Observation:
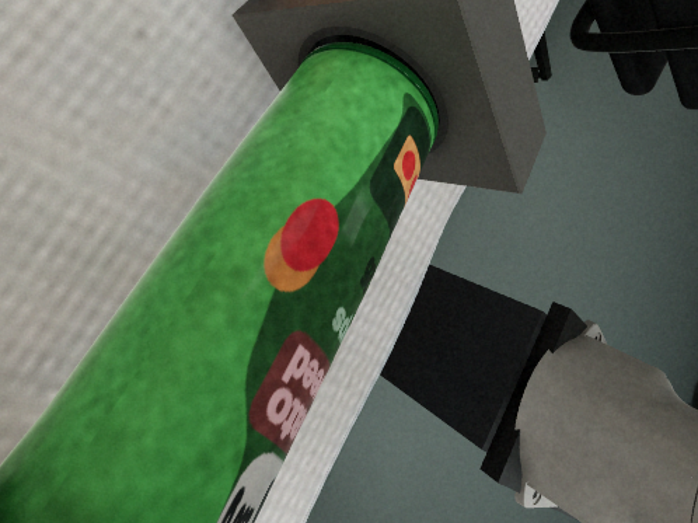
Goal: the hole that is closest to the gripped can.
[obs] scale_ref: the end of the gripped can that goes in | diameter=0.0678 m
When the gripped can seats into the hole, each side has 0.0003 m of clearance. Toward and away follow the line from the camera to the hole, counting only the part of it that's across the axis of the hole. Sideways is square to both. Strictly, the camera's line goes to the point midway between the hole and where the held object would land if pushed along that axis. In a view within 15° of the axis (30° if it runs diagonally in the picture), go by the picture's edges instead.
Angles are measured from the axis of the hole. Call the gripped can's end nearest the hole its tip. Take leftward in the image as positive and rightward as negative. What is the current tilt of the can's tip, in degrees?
3°
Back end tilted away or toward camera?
toward
